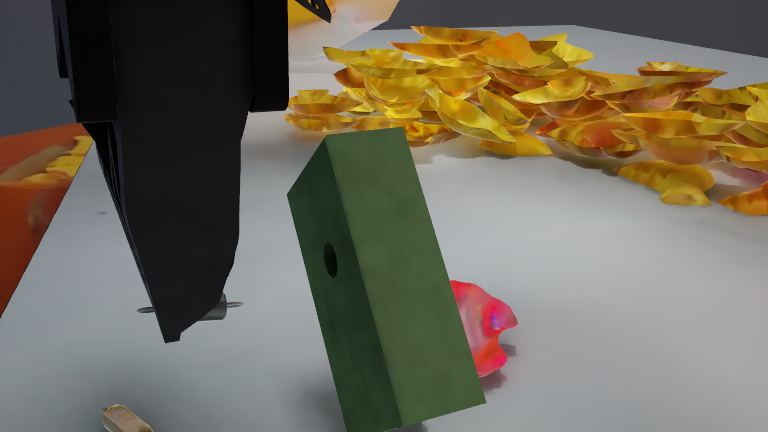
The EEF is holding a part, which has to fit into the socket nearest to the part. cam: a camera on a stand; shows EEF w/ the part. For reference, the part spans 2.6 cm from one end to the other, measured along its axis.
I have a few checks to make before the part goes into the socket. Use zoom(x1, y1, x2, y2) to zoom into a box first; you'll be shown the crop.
zoom(110, 102, 440, 432)
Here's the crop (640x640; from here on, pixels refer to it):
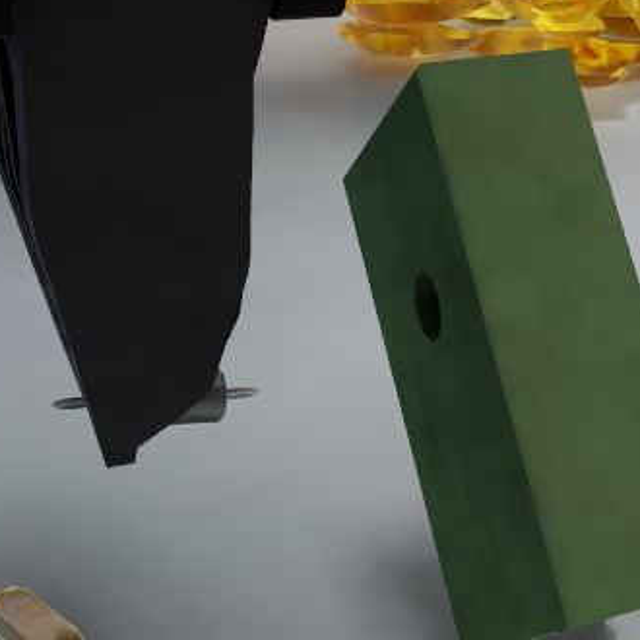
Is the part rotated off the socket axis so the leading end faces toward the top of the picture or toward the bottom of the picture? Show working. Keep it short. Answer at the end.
Leading end at (260, 391)
20 mm back along its center line: (103, 401)
If it were straight, that would be at (104, 422)
The difference has a component of 20.7 px toward the top of the picture
At about 8.09 px/mm, that's 20.7 / 8.09 = 2.6 mm
Its tail end leans asin(2.6 / 20) = 7° that way, so its leading end points toward the bottom of the picture
Final answer: down
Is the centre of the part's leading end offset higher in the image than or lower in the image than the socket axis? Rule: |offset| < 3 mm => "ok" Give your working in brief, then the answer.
Leading end at (260, 391), socket at (427, 306)
Gap along the axis ≈ 24.6 mm
Pushed straight in, it lands at (435, 357)
Its miss has a component of 52.3 px toward the bottom of the picture
Scale that way ≈ 7.34 px/mm
Offset = 52.3 / 7.34 = 7.1 mm
Final answer: lower
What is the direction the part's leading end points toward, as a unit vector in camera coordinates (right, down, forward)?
[0.89, -0.01, 0.45]
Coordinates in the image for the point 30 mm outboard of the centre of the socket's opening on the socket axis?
(210, 344)
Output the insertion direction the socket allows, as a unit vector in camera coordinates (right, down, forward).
[0.90, -0.14, 0.42]
